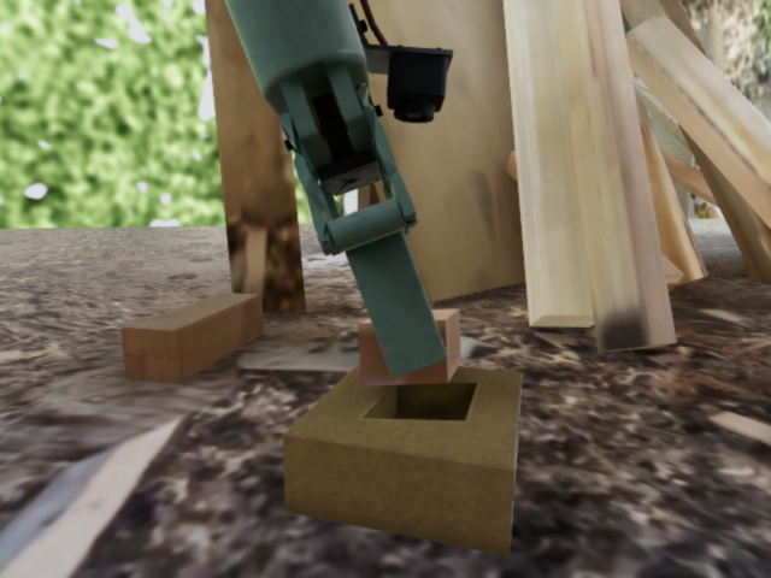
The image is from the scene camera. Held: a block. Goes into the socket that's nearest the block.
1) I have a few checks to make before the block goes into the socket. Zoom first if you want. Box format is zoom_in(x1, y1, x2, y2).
zoom_in(270, 270, 510, 510)
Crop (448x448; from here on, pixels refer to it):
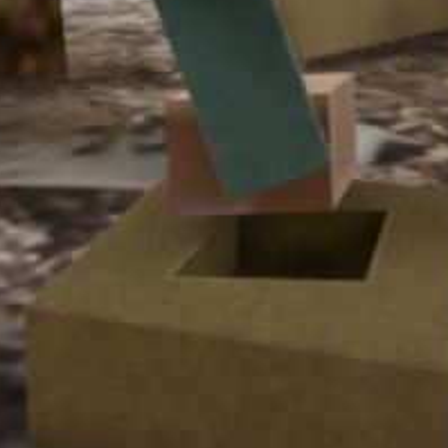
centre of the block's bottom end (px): (270, 192)
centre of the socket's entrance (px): (289, 240)
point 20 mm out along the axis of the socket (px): (291, 153)
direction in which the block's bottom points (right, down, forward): [0.04, 1.00, 0.08]
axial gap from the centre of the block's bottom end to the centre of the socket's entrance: 0.5 cm
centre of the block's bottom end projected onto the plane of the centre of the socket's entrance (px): (270, 210)
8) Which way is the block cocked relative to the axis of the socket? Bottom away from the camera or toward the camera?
toward
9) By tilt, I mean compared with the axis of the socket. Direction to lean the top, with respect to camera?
Toward the camera.
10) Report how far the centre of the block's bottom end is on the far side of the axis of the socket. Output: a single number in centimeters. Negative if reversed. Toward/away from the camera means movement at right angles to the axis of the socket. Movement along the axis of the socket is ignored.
1.8
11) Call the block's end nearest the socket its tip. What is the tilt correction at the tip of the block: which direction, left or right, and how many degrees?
Left, 3.4°
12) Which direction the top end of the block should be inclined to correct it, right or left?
It should be inclined to the right.
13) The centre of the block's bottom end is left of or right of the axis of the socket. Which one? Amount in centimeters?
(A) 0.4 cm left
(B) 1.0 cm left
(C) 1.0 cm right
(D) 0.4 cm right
A
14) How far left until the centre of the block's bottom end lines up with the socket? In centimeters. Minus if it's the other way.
-0.4
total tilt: 6.8°
